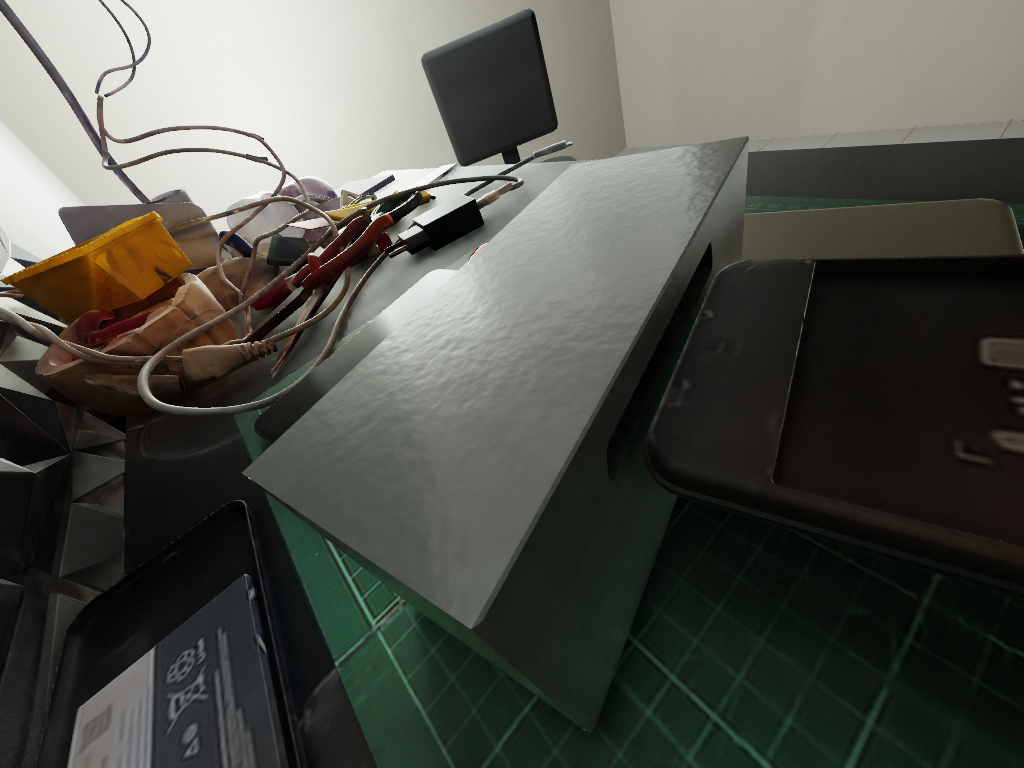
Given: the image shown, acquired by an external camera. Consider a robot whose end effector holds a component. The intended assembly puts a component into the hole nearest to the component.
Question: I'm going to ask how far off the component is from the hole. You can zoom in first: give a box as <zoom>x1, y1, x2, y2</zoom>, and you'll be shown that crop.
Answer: <zoom>494, 60, 1024, 590</zoom>
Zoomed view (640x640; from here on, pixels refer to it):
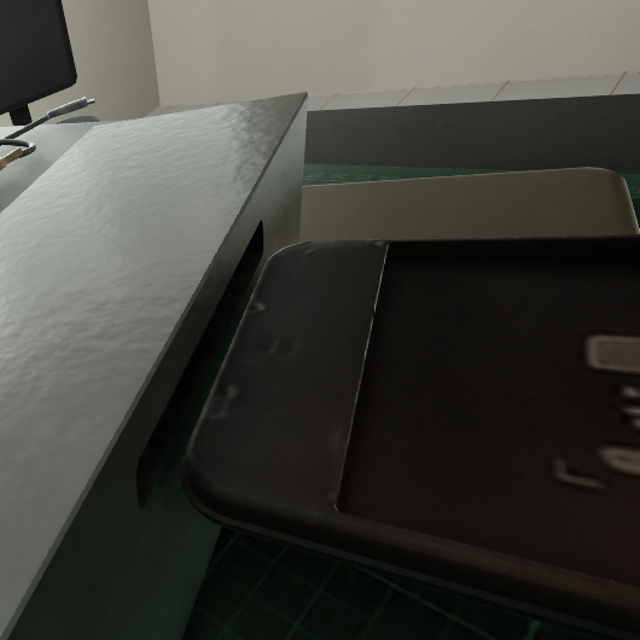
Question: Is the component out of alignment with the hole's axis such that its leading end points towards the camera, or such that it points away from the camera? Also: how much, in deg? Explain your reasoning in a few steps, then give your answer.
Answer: If it were straight, the component would be seen about 77° from end-on
It's seen about 77° from end-on
Its back end leans 77 - 77 = 0°
=> 0°
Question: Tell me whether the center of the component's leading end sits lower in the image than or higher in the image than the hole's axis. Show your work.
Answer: Leading end at (225, 351), hole at (213, 336)
Gap along the axis ≈ 1.4 mm
Pushed straight in, it lands at (218, 350)
Its miss has a component of 13.1 px down in the image
Scale that way ≈ 5.5 px/mm
Offset = 13.1 / 5.5 = 2.4 mm
=> Lower
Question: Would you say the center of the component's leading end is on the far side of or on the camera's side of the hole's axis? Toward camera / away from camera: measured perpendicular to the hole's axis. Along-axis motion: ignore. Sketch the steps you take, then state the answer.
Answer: Leading end at (225, 351), hole at (213, 336)
Gap along the axis ≈ 1.4 mm
Pushed straight in, it lands at (218, 350)
Its miss has a component of 6.6 px away from the camera
Scale that way ≈ 1.44 px/mm
Offset = 6.6 / 1.44 = 4.6 mm
=> Far side
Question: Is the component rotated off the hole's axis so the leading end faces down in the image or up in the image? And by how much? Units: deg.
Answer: Down, 1°
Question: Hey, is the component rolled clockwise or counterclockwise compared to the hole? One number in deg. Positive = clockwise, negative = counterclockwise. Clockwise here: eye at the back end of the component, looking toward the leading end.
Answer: -1
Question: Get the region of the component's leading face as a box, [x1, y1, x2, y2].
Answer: [173, 262, 263, 485]
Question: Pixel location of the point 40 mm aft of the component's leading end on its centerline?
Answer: (525, 382)
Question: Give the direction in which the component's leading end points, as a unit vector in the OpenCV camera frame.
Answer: [-0.81, -0.15, 0.57]
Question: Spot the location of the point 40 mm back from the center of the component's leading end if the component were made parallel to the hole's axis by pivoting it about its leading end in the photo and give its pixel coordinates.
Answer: (524, 385)
